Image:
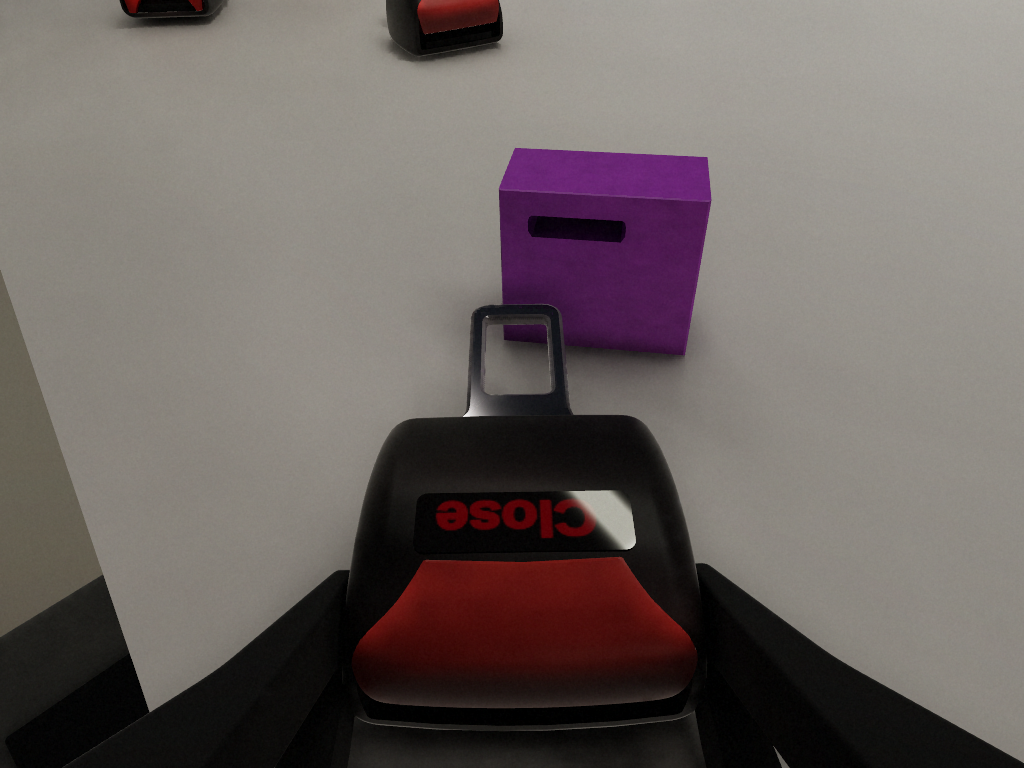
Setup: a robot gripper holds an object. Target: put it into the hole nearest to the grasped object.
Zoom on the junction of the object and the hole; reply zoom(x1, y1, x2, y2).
zoom(250, 120, 730, 600)
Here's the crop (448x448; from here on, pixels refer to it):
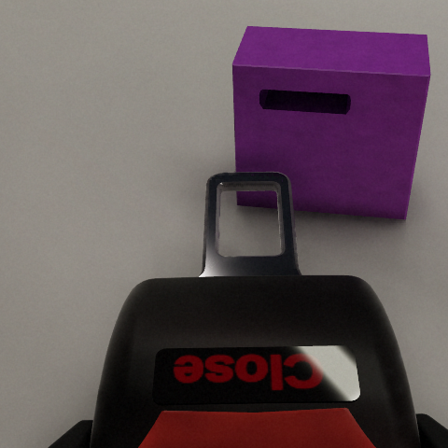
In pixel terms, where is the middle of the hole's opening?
(304, 101)
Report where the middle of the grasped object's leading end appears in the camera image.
(248, 175)
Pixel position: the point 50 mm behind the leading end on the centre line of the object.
(252, 343)
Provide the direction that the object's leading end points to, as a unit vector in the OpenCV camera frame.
[-0.01, -0.70, 0.71]
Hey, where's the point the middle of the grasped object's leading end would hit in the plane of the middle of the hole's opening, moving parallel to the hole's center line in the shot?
(259, 134)
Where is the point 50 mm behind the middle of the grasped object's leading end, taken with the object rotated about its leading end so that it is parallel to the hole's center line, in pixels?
(205, 329)
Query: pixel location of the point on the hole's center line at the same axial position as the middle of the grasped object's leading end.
(296, 141)
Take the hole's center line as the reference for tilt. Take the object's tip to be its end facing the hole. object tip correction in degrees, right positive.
10
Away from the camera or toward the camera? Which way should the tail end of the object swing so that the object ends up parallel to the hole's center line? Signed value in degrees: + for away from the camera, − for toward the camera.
-2
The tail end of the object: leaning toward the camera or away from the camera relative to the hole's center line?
away
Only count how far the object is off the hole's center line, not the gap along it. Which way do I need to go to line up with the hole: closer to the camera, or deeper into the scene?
Closer to the camera.
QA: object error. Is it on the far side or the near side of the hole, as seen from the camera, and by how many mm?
Far side, 12.3 mm
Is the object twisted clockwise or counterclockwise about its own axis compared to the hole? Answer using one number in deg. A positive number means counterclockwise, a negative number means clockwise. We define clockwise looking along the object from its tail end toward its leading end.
-1
